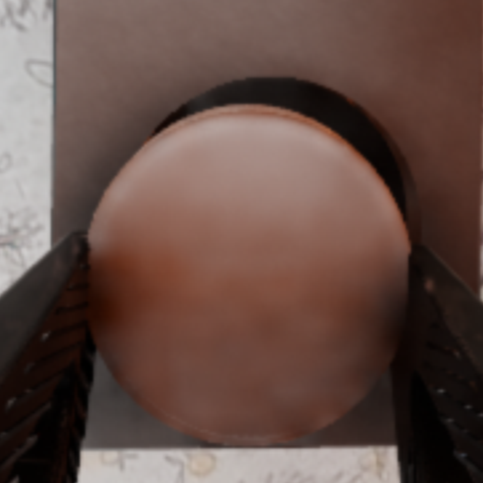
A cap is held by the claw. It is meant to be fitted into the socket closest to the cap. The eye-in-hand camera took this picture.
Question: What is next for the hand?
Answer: Swing the cap's rear end 2° toward the bottom of the picture, pivoting on its leading end. Shift the cap 3.4 mm to the right and 2.3 mm toward the top of the picture. Then push it straight in.
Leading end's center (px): (247, 253)
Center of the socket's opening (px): (271, 228)
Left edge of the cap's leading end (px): (97, 254)
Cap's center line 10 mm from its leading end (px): (247, 270)
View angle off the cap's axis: 11°
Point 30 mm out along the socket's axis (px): (291, 293)
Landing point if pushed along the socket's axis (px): (246, 245)
